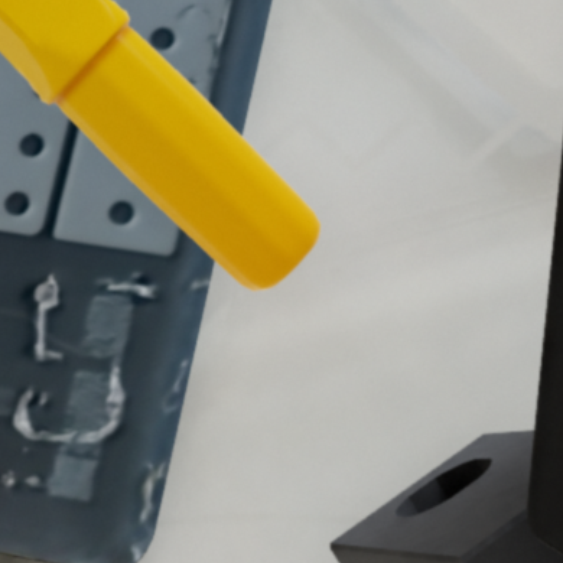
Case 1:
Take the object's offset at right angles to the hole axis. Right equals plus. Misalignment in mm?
-1.2 mm
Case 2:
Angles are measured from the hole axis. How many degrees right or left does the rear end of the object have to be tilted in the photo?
14° right.
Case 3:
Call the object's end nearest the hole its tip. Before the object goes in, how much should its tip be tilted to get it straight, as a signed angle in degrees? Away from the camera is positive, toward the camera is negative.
-6°
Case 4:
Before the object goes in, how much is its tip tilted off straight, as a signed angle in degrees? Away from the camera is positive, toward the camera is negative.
+6°
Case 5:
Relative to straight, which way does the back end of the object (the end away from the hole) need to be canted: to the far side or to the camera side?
Far side
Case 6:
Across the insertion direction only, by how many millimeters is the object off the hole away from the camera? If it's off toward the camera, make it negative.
-2.6 mm
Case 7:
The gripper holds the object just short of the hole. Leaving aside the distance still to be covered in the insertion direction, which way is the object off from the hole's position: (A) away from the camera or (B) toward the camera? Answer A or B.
B
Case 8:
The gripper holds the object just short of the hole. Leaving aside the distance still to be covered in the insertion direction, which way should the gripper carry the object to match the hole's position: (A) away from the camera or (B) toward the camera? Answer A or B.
A
